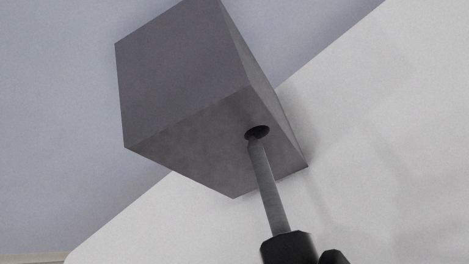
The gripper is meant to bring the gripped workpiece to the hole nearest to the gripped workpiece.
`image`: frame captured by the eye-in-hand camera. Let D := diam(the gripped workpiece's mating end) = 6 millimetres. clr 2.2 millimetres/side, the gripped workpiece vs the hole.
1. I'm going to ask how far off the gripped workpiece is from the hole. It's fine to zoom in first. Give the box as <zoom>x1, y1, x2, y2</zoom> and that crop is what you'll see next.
<zoom>180, 100, 290, 210</zoom>
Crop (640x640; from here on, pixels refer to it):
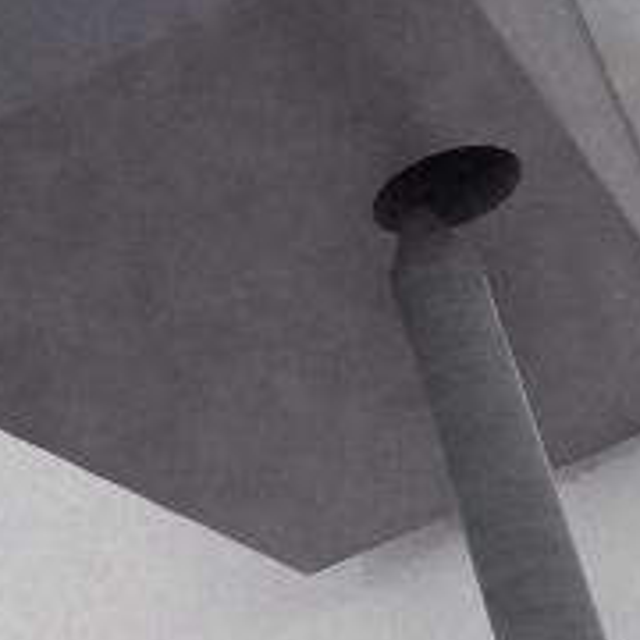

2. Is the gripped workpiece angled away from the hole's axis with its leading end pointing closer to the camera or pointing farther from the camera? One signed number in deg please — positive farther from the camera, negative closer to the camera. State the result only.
7

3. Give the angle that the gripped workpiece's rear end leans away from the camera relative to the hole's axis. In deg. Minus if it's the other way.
-7

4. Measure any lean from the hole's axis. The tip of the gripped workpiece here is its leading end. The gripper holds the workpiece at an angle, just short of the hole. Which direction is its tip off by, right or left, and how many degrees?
Right, 2 degrees

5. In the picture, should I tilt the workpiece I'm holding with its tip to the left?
Yes

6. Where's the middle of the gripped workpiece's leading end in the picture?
(416, 213)

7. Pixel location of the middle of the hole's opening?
(447, 191)

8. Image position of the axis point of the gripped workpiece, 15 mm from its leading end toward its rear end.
(477, 407)

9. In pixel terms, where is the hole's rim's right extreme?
(522, 164)

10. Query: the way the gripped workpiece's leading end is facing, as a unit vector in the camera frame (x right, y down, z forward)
[-0.21, -0.77, 0.60]

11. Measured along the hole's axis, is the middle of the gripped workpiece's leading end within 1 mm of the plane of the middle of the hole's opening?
yes

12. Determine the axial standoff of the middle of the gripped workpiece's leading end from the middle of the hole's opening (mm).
0.8

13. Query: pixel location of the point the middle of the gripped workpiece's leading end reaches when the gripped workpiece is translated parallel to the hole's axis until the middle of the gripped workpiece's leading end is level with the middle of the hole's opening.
(412, 204)

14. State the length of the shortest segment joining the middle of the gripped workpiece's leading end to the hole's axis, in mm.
2.4
